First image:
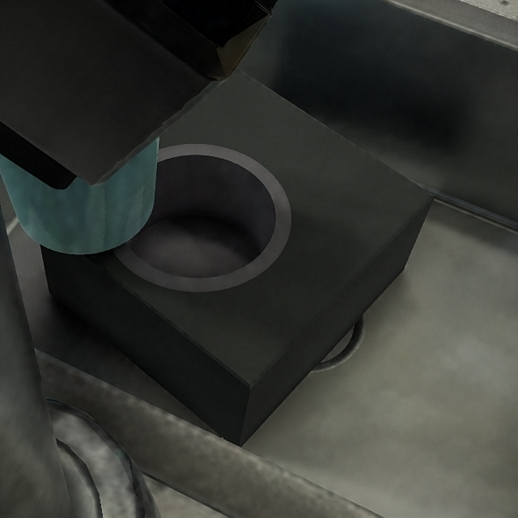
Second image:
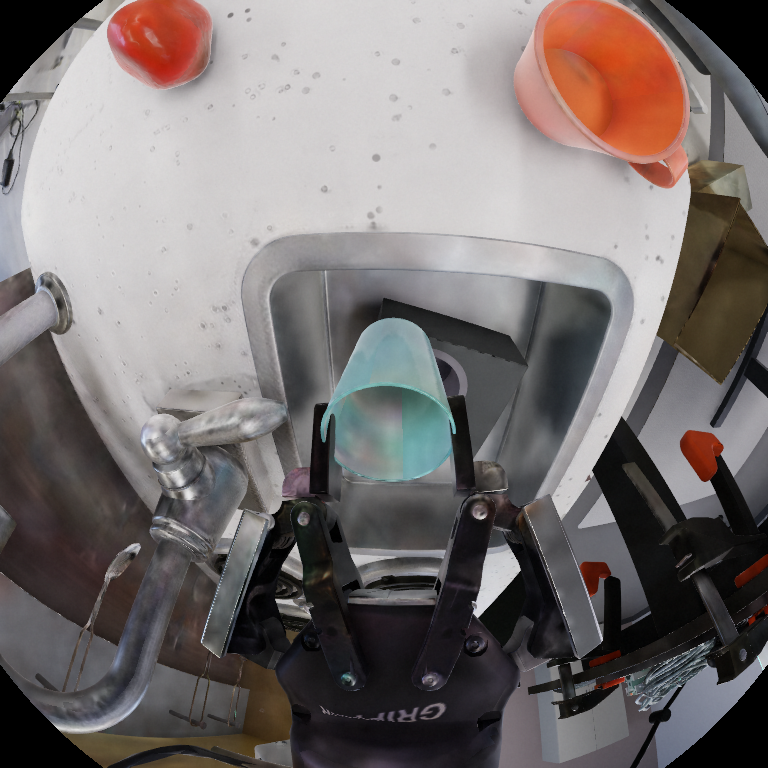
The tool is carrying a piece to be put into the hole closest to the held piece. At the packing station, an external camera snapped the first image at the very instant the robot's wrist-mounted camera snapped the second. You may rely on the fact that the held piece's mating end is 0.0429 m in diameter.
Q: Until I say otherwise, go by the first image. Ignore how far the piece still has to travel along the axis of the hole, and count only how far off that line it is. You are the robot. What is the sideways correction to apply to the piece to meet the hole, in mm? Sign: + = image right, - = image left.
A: +31.8 mm

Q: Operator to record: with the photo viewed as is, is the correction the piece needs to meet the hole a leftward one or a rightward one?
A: Rightward

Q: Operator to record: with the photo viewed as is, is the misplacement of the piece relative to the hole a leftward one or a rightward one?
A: Leftward
